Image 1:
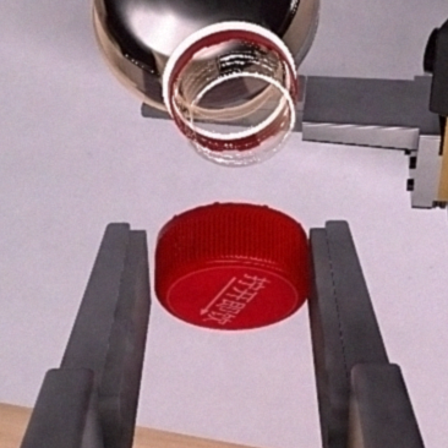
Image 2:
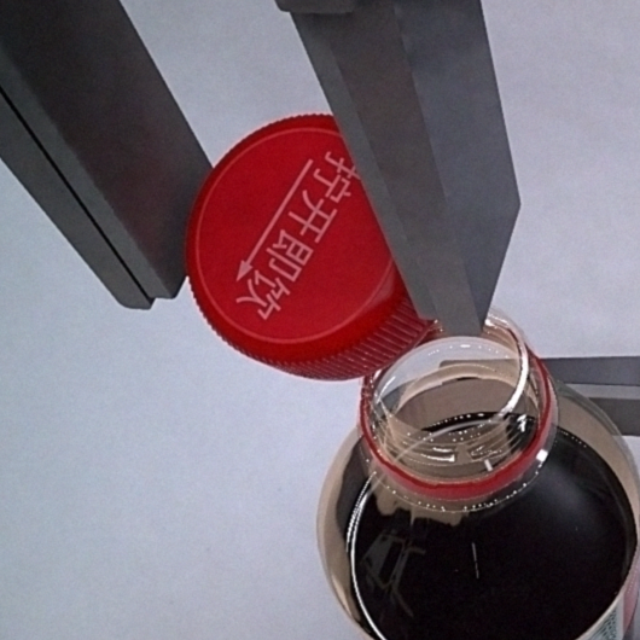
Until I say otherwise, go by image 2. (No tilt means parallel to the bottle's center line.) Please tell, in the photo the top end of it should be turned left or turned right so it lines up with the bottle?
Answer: right
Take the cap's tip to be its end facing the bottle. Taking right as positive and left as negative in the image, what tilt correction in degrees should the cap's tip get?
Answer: -17°
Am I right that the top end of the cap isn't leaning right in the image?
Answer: Yes
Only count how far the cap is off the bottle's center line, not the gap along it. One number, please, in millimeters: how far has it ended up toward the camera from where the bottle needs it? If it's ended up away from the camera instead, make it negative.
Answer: +1.9 mm
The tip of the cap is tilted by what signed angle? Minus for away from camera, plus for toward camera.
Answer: -15°
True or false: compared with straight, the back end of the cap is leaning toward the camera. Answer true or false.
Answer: true
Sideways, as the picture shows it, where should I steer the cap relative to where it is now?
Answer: Further right
